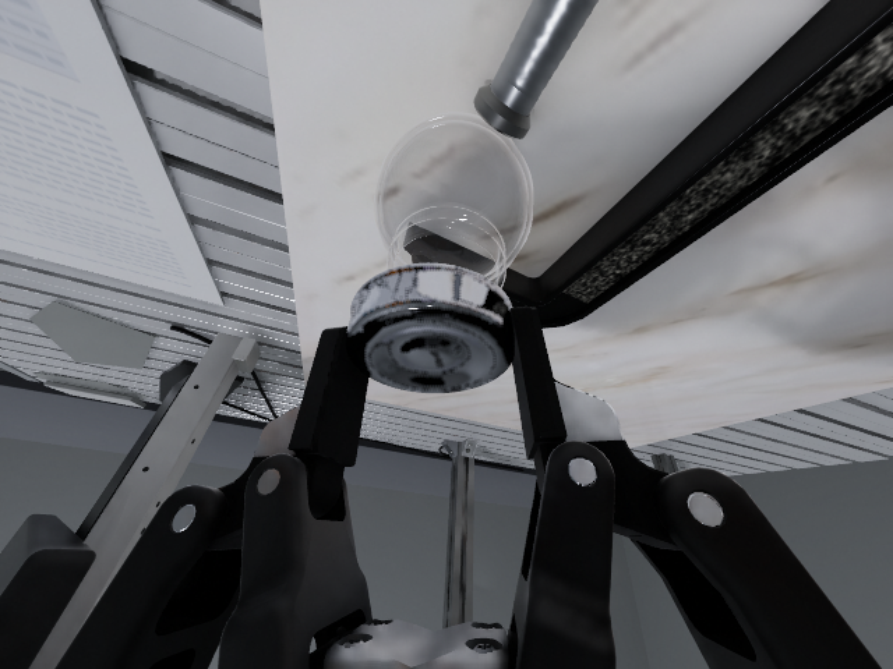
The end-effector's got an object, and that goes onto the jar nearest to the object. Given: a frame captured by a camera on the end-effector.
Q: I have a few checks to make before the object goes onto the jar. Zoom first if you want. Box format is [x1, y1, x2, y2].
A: [340, 140, 600, 400]
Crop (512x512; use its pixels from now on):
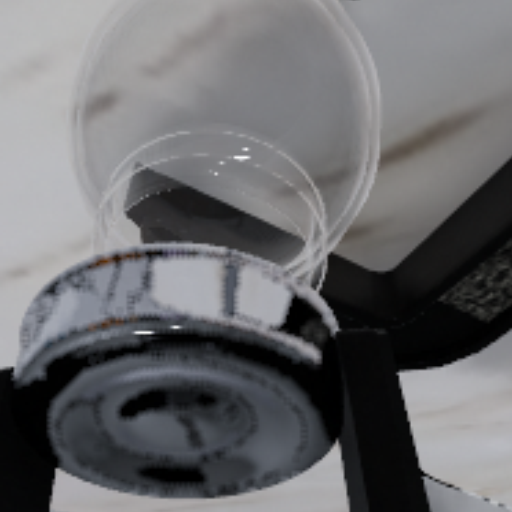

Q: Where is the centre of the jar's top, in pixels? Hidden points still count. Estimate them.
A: [206, 276]

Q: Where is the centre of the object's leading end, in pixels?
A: [182, 362]

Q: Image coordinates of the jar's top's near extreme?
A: [220, 177]

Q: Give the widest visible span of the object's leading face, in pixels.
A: 321

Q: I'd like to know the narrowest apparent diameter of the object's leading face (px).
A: 198

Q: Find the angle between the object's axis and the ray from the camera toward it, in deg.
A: 52.6

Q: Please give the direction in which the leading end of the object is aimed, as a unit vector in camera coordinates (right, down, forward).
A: [0.01, -0.82, 0.58]

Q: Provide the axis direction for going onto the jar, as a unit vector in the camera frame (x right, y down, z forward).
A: [0.08, -0.82, 0.56]

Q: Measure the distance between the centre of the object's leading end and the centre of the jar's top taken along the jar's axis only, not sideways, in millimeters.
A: 27.5

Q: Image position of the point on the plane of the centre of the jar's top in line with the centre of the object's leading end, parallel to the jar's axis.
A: [197, 250]

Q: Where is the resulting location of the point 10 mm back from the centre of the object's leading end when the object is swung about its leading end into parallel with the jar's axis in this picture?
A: [175, 412]

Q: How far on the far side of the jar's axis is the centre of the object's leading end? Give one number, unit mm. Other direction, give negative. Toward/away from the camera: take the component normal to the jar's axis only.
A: -6.9

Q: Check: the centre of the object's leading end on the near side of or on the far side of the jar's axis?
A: near side

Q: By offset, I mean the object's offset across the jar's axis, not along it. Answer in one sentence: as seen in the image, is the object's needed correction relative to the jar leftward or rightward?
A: Its needed correction is rightward.

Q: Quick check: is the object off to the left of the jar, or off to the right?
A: It's off to the left.

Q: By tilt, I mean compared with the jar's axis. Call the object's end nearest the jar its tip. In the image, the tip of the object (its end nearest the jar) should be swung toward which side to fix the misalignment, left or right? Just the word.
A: right
